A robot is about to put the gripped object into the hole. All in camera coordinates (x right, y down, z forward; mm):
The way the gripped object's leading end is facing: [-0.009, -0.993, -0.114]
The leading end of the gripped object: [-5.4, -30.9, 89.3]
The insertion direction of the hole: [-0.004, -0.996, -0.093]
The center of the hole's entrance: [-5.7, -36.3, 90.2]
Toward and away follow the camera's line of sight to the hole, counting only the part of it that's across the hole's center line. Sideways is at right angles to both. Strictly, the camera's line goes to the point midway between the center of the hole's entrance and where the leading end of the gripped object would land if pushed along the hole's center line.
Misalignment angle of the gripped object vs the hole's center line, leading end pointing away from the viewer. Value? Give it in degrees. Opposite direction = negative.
-1
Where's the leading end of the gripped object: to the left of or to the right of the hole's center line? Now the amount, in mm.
0 mm
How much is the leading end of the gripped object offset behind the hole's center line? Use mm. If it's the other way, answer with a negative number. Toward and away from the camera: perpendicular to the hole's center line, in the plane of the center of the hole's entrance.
-2
